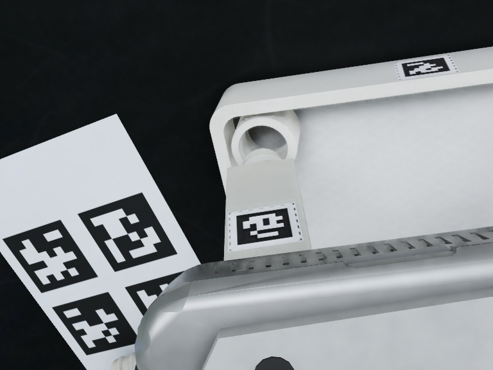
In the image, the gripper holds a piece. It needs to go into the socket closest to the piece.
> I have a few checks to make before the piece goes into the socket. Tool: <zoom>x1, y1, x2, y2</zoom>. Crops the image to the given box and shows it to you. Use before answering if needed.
<zoom>170, 80, 340, 250</zoom>
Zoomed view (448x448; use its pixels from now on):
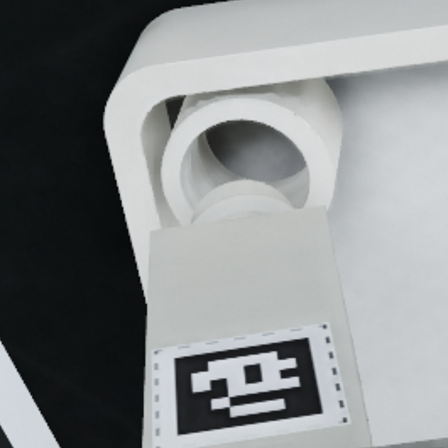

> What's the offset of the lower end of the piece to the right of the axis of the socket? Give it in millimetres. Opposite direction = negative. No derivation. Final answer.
2.1

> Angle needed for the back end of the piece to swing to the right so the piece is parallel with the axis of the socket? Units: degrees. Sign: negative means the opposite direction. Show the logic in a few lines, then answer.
Leading end at x=243, y=226
50 mm back along its center line: x=256, y=369
If it were straight, that would be at x=206, y=371
The difference has a component of 47.2 px to the right
At about 6.29 px/mm, that's 47.2 / 6.29 = 7.5 mm
Its back end leans asin(7.5 / 50) = 9° that way, so its leading end points to the left
So: -9

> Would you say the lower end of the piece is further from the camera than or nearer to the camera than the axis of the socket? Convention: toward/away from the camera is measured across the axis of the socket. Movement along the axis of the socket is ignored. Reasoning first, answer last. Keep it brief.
Leading end at x=243, y=226, socket at x=244, y=179
Gap along the axis ≈ 4.3 mm
Pushed straight in, it lands at x=246, y=216
Its miss has a component of 34.8 px further from the camera
Scale that way ≈ 4.73 px/mm
Offset = 34.8 / 4.73 = 7.4 mm
So: further

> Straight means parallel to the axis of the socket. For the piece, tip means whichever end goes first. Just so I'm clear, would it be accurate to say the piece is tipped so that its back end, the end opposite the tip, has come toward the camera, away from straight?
Yes

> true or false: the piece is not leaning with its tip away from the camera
false
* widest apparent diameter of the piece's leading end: 107 px
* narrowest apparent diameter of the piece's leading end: 96 px
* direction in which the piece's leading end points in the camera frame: [-0.01, -0.48, 0.88]
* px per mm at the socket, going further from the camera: 4.8
